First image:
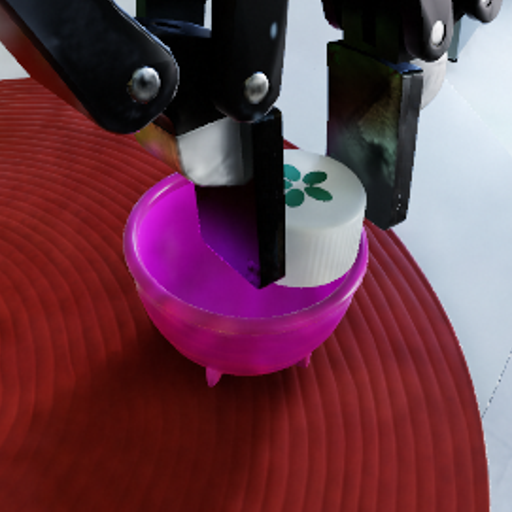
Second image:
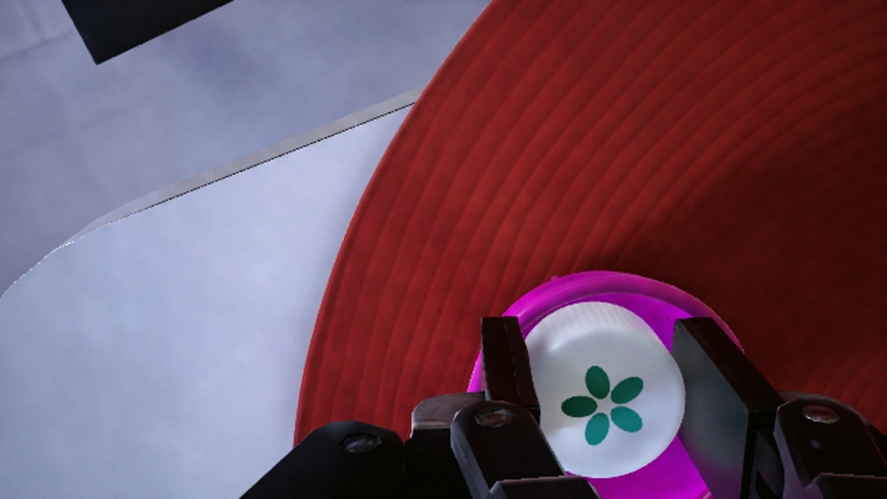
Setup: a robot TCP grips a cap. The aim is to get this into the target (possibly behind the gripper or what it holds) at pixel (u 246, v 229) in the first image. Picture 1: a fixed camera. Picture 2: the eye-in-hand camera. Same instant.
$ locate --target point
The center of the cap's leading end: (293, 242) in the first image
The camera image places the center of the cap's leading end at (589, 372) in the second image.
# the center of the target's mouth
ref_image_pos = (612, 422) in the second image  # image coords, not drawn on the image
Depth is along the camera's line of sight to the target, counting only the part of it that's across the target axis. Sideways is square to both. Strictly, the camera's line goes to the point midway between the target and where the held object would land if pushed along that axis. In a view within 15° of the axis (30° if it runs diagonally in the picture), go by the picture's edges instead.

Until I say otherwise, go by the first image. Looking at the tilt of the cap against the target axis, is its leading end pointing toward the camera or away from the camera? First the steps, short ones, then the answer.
Leading end at (293, 242)
10 mm back along its center line: (297, 207)
If it were straight, that would be at (297, 208)
The difference has a component of 0.8 px away from the camera
At about 2.95 px/mm, that's 0.8 / 2.95 = 0.3 mm
Its rear end leans asin(0.3 / 10) = 2° that way, so its leading end points toward the camera
=> toward

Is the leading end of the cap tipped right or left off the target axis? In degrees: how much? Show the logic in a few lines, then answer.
Leading end at (293, 242)
10 mm back along its center line: (297, 207)
If it were straight, that would be at (297, 208)
The difference has a component of 0.2 px left
At about 4.52 px/mm, that's 0.2 / 4.52 = 0.0 mm
Its rear end leans asin(0.0 / 10) = 0° that way
=> 0°

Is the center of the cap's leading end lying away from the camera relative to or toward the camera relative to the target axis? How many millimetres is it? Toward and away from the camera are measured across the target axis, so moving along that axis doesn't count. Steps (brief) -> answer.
The first image: leading end at (293, 242), target at (246, 229)
The second image: leading end at (589, 372), target at (612, 422)
Let g be the gap along the axis, d the offset away from the first image's camera, and s the offset to the right in the first image
s ≈ 11.4 mm
In the first image it looks -2.4 mm out along the axis: 0.75 g + 0.66 d - 0.03 s = -2.4
In the second image it looks 0.7 mm across the axis (right is positive): -0.94 d - 0.35 s = 0.7
Solving: g = 1.6 mm, d = -5.0 mm
=> toward, 5.0 mm
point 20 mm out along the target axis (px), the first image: (247, 159)
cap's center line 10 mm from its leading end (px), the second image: (599, 392)
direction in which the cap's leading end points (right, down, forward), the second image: [-0.02, -0.23, 0.97]
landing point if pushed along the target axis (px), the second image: (587, 369)
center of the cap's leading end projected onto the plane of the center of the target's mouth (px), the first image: (293, 248)

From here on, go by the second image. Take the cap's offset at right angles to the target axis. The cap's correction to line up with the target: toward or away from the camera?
Away

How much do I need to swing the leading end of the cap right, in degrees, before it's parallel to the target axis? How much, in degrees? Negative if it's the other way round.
-1
